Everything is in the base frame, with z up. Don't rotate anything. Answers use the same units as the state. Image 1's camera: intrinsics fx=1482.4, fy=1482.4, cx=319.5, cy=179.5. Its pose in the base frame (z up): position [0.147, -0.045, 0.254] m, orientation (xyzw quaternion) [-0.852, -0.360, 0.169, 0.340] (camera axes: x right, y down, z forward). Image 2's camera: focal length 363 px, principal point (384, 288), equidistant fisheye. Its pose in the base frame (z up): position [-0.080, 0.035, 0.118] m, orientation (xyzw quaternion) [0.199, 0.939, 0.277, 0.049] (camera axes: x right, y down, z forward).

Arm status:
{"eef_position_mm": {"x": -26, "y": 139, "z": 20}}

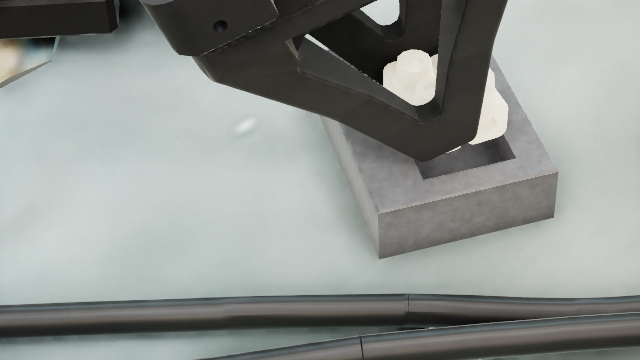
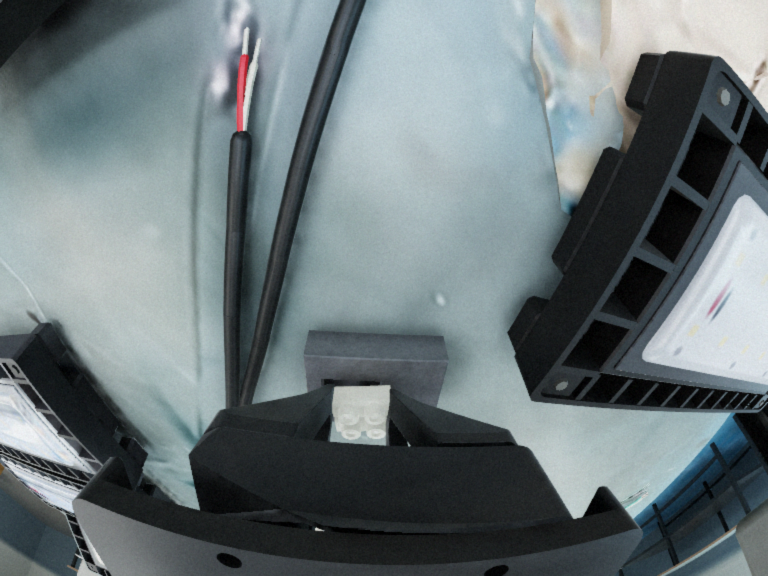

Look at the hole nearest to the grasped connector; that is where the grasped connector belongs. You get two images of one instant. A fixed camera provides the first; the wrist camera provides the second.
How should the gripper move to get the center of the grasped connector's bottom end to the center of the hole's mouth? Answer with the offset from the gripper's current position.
{"x": 5, "y": -2, "z": -1}

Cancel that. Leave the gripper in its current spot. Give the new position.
{"x": -26, "y": 139, "z": 20}
